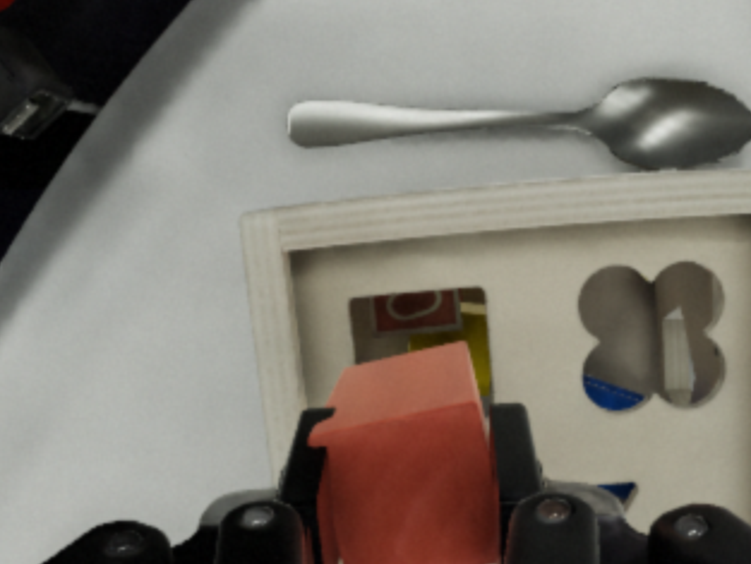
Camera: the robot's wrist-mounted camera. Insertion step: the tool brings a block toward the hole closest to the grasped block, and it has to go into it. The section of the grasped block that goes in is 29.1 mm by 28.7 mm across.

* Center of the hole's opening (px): [422, 360]
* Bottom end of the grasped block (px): [419, 414]
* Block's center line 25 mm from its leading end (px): [416, 443]
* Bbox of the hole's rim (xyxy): [346, 285, 495, 432]
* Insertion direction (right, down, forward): [0.08, -0.27, 0.96]
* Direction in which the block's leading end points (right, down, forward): [0.10, -0.27, 0.96]
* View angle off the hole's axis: 10°
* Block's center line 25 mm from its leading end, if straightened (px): [419, 443]
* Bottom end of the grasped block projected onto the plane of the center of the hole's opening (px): [419, 389]

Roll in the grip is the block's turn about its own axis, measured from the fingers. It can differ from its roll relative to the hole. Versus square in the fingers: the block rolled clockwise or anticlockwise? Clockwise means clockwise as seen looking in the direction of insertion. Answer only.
Anticlockwise

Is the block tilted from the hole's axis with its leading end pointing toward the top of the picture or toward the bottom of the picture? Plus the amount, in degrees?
0°

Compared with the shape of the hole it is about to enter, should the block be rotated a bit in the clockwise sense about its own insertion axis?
Yes

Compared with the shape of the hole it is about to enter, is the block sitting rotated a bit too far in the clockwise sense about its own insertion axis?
No

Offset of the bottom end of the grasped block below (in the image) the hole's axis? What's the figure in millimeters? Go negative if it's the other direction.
7.6

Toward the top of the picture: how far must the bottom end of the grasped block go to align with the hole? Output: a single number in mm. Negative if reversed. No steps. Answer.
7.6

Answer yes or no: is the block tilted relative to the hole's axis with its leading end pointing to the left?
No
